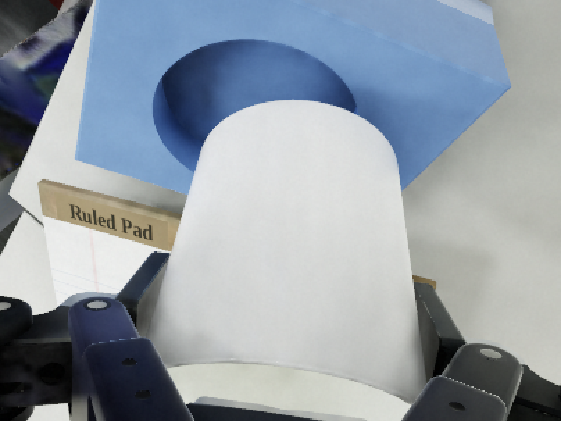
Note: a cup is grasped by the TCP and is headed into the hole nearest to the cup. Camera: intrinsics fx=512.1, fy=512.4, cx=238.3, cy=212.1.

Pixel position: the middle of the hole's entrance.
[254, 127]
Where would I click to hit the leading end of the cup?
[296, 173]
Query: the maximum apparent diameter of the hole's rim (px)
207 px
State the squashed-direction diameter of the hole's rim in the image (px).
151 px
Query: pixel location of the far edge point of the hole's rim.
[250, 191]
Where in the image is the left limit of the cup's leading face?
[200, 162]
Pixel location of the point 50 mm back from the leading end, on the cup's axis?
[284, 307]
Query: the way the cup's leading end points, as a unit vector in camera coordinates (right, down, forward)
[0.13, -0.80, 0.59]
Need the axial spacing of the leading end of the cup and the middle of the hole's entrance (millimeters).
10 mm
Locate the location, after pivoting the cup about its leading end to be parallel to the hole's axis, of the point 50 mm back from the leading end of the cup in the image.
[286, 307]
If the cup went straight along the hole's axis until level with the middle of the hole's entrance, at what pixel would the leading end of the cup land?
[297, 150]
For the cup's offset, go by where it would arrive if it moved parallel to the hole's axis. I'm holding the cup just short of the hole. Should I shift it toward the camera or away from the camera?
I should shift it toward the camera.
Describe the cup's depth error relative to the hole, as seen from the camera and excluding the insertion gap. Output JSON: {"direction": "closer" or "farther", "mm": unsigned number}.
{"direction": "farther", "mm": 9}
